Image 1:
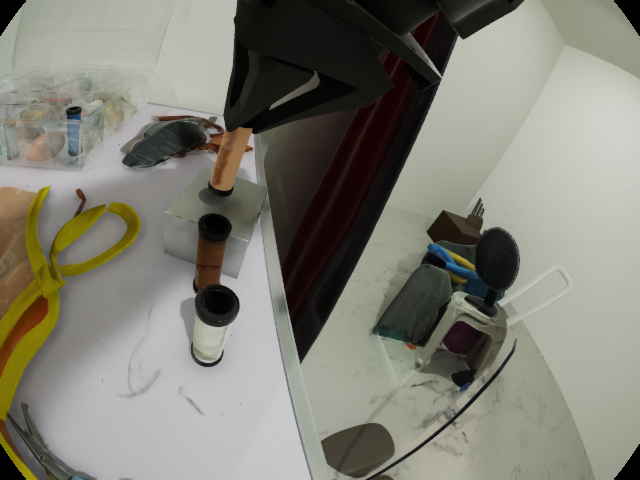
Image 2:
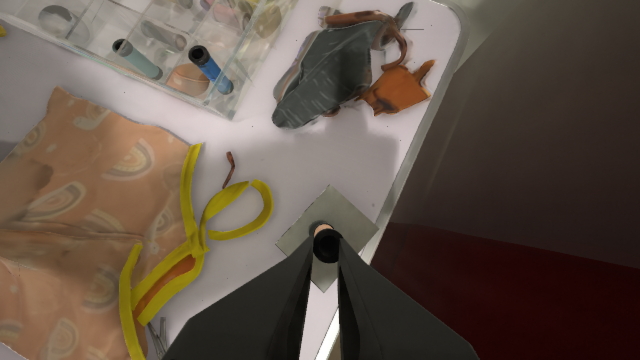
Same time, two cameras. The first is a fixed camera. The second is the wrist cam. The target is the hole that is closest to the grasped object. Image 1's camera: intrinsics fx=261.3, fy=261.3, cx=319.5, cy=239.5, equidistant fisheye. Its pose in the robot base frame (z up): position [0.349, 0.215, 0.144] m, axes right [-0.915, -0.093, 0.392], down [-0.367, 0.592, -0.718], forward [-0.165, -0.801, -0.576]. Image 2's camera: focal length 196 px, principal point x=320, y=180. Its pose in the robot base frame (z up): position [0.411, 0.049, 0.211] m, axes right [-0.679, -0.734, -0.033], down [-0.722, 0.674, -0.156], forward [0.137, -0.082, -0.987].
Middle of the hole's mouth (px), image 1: x=214, y=196
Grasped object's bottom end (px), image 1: x=219, y=190
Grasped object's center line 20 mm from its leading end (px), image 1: x=226, y=165
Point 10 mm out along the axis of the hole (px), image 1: x=216, y=184
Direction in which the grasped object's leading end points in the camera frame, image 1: [-0.40, 0.74, 0.54]
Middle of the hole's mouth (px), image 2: x=320, y=233
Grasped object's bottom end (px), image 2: x=324, y=234
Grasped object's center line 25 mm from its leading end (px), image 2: x=324, y=237
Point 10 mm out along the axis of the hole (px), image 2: x=319, y=235
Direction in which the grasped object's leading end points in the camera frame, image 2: [0.00, 0.18, 0.98]
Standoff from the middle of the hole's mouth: 4.7 mm
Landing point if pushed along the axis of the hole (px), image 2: x=324, y=233
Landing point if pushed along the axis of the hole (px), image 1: x=218, y=195
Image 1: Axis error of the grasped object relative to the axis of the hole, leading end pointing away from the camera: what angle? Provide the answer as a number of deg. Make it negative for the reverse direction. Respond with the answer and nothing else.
-1.9
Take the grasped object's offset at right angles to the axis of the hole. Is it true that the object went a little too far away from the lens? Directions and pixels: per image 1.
Yes
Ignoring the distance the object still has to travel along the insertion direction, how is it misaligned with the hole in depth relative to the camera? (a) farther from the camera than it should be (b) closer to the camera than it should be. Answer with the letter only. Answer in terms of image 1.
a
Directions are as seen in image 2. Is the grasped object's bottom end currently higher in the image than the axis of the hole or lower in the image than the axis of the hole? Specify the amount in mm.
Higher, 0.4 mm
